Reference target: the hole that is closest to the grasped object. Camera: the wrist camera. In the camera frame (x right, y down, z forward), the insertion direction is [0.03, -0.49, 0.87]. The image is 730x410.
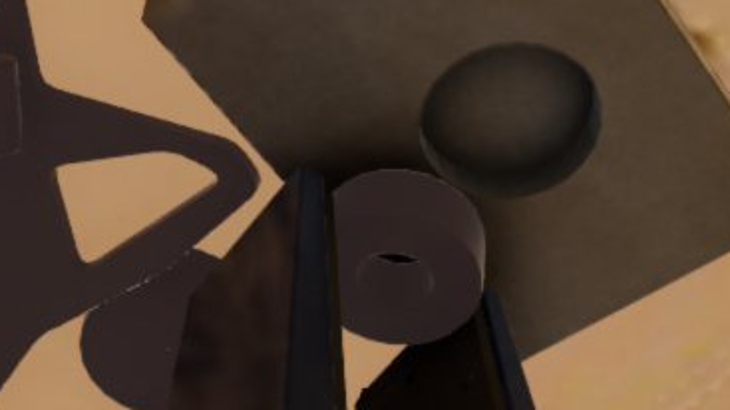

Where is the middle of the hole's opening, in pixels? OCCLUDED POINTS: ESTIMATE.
[510, 123]
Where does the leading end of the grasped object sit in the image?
[400, 234]
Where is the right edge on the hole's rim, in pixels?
[602, 107]
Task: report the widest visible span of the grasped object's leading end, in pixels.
169 px
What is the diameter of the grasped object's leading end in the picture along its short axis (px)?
127 px
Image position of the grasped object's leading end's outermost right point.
[484, 228]
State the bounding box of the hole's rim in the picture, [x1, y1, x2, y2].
[418, 41, 601, 199]
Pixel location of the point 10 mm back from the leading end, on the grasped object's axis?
[394, 283]
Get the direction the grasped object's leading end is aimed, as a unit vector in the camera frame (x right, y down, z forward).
[0.16, -0.57, 0.81]
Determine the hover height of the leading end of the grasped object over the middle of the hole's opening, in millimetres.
3.4 mm
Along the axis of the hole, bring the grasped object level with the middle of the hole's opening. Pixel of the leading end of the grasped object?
[398, 219]
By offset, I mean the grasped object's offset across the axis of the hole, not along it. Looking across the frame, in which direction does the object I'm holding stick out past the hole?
To the left.
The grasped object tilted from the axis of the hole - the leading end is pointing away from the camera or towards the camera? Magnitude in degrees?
towards, 4 deg
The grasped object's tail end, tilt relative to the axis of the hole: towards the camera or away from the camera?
away
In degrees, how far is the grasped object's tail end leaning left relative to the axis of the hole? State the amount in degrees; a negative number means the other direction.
9
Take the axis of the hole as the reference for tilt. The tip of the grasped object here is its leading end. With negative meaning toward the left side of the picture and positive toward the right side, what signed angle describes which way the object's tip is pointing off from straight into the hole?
+9°
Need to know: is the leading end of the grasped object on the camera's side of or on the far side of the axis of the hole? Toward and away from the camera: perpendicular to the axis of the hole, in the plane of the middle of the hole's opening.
far side
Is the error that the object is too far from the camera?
Yes
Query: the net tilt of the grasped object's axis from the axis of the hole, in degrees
9 deg
